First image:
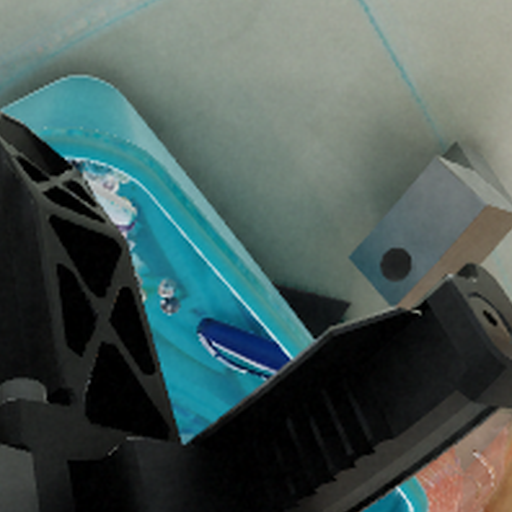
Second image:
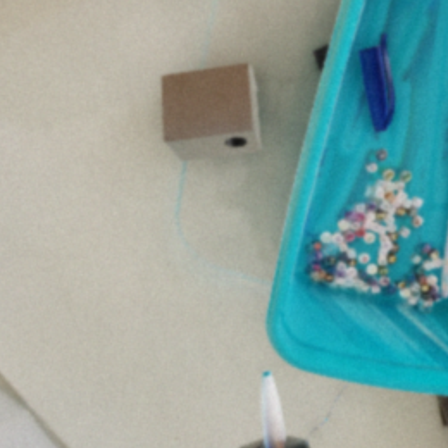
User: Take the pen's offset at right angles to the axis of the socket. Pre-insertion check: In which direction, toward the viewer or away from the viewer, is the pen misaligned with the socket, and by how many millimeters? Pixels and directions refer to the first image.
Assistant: Away from the viewer, 8.5 mm
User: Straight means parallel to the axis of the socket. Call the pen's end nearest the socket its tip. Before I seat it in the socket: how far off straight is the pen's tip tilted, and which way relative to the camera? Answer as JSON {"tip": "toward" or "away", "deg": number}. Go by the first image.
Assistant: {"tip": "toward", "deg": 11}
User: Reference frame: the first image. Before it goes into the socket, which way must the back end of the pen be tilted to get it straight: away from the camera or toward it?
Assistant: The back end must be tilted 11° toward the camera.
